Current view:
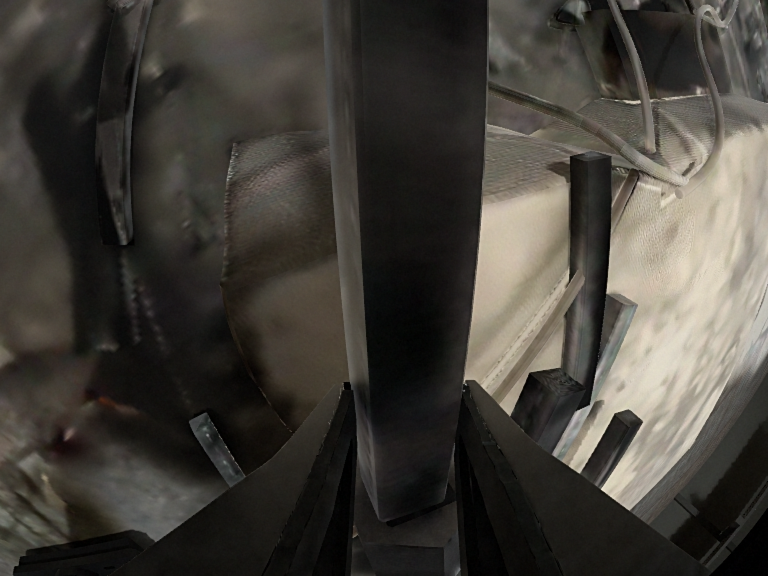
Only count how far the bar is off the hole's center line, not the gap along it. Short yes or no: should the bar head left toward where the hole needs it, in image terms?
No

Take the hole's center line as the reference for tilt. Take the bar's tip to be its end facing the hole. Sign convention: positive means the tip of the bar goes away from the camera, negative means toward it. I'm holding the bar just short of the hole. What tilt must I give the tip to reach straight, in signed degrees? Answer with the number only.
-2.0

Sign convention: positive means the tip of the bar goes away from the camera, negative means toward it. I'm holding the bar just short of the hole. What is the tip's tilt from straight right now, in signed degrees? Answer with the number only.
2.0

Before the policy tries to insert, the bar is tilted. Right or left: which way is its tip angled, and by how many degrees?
Left, 5.7 degrees

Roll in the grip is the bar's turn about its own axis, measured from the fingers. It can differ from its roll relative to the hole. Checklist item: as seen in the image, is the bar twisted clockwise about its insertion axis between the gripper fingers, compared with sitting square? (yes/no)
No

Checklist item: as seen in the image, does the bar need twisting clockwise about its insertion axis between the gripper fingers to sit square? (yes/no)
Yes
